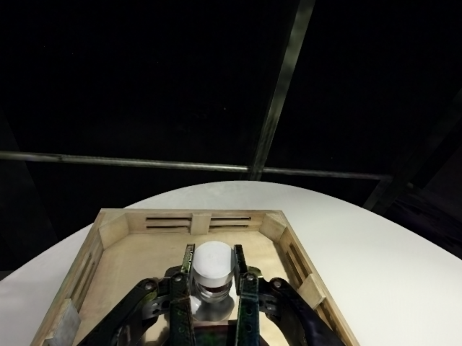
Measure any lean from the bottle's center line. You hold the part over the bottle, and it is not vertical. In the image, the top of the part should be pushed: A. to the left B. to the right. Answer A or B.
B

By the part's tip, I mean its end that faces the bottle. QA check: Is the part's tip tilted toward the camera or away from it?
The tip is tilted 4° toward the camera.

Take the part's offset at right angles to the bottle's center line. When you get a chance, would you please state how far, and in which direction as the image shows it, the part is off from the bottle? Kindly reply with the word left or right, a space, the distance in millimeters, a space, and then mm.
left 2.9 mm

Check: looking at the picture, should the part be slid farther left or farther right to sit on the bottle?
Farther right

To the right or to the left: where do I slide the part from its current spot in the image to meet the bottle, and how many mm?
To the right, 2.9 mm
